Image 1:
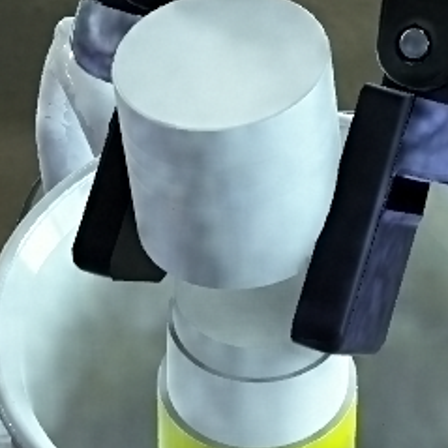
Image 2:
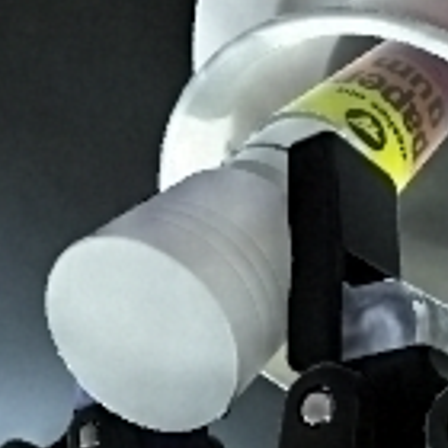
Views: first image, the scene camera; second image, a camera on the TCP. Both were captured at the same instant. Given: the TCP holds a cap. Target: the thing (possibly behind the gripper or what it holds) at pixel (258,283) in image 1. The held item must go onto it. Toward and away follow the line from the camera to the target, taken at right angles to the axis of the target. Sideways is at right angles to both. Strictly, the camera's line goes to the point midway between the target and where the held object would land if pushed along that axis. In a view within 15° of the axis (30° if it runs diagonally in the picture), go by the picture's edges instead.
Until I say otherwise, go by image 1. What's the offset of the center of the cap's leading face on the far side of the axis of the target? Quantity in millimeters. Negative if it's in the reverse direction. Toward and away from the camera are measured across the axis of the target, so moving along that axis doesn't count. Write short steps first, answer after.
Image 1: leading end at x=243, y=214, target at x=258, y=283
Image 2: leading end at x=236, y=255, target at x=256, y=225
Let g be the gap along the axis, d the offset away from image 1's camera, and s the offset to the right in image 1
s ≈ -2.3 mm
In image 1 it looks 9.8 mm out along the axis: 0.69 g + 0.72 d = 9.8
In image 2 it looks 1.6 mm across the axis (down is positive): 0.99 d + 0.17 s = 1.6
Solving: g = 12.1 mm, d = 2.0 mm
Answer: 2.0
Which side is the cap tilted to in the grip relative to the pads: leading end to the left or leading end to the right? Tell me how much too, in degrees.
2° right
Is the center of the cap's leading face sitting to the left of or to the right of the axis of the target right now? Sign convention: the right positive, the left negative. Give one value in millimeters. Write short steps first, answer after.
Leading end at x=243, y=214, target at x=258, y=283
Gap along the axis ≈ 12.0 mm
Pushed straight on, it lands at x=242, y=273
Its miss has a component of 15.6 px to the left
Scale that way ≈ 6.87 px/mm
Offset = 15.6 / 6.87 = 2.3 mm
Answer: -2.3
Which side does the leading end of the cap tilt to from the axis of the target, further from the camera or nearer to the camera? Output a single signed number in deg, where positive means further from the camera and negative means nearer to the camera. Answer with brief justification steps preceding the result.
If it were straight, the cap would be seen about 45° from end-on
It's seen about 47° from end-on
Its back end leans 47 - 45 = 2° further from the camera, so its leading end points nearer to the camera
Answer: -2
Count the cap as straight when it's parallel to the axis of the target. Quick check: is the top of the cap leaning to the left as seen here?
Yes.
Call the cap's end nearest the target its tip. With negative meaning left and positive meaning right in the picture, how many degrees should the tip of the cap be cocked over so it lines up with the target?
-6°
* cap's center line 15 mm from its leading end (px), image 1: x=232, y=137
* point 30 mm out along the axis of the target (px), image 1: x=259, y=133
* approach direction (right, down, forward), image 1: [-0.04, 0.78, 0.63]
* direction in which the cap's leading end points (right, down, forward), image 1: [0.07, 0.79, 0.61]
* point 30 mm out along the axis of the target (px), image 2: x=155, y=306
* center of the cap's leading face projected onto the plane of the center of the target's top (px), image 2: x=271, y=224
